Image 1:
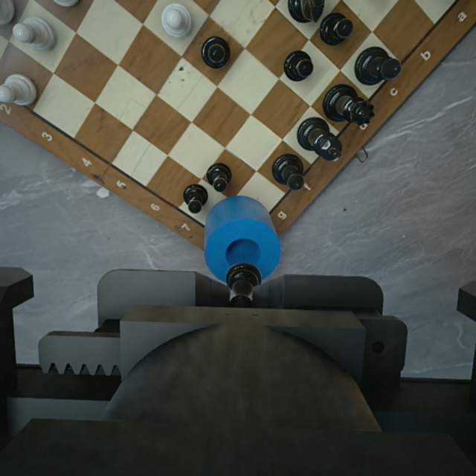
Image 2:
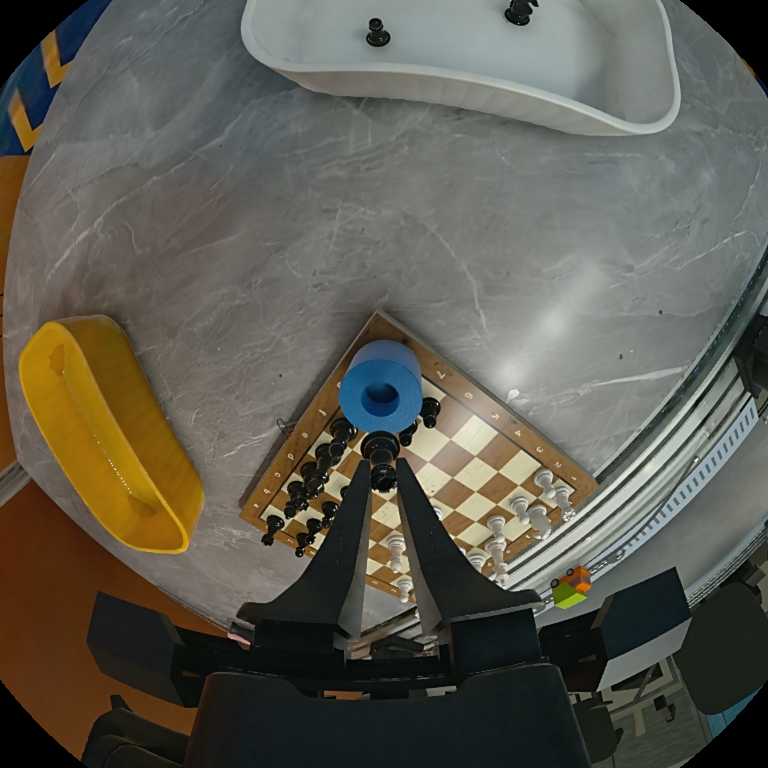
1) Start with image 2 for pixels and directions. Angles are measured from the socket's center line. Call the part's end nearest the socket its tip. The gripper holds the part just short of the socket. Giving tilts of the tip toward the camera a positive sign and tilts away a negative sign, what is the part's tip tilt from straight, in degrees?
-4°
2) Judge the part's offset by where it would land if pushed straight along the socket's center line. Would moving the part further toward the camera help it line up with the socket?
Yes
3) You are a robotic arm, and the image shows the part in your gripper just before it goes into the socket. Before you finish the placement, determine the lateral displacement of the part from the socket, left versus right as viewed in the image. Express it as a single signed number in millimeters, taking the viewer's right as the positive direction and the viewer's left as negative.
+4.1 mm
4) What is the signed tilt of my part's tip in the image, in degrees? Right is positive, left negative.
-8°
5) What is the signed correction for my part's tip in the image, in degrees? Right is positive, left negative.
8°
